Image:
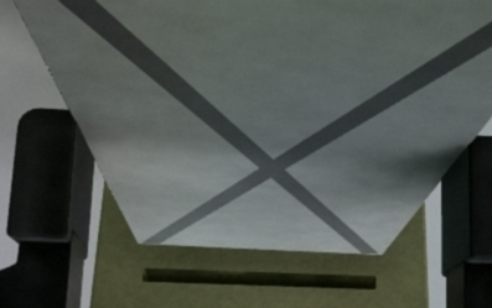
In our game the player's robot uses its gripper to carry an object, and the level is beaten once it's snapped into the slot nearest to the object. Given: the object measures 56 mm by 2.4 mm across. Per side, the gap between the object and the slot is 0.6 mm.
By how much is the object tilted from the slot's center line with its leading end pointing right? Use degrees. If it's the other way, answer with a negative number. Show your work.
Leading end at (261, 244)
50 mm back along its center line: (269, 184)
If it were straight, that would be at (265, 135)
The difference has a component of 5.8 px right
At about 5.71 px/mm, that's 5.8 / 5.71 = 1.0 mm
Its back end leans asin(1.0 / 50) = 1° that way, so its leading end points left
=> -1
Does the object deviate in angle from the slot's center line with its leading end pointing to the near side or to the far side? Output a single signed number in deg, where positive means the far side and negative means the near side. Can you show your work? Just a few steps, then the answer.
If it were straight, the object would be seen about 23° from end-on
It's seen about 12° from end-on
Its back end leans 23 - 12 = 11° to the near side, so its leading end points to the far side
=> 11
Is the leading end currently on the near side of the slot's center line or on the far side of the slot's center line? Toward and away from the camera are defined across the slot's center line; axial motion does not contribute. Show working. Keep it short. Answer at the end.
Leading end at (261, 244), slot at (260, 278)
Gap along the axis ≈ 17.2 mm
Pushed straight in, it lands at (260, 271)
Its miss has a component of 7.4 px to the far side
Scale that way ≈ 3.8 px/mm
Offset = 7.4 / 3.8 = 1.9 mm
=> Far side
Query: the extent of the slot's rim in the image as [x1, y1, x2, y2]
[142, 267, 376, 289]
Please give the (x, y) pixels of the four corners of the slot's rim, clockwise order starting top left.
(143, 267), (376, 276), (376, 289), (142, 281)
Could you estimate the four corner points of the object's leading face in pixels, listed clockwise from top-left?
(137, 233), (382, 245), (382, 255), (137, 243)
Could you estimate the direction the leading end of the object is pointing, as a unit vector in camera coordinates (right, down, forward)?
[-0.10, 0.21, 0.97]
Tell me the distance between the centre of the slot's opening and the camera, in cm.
22.0 cm
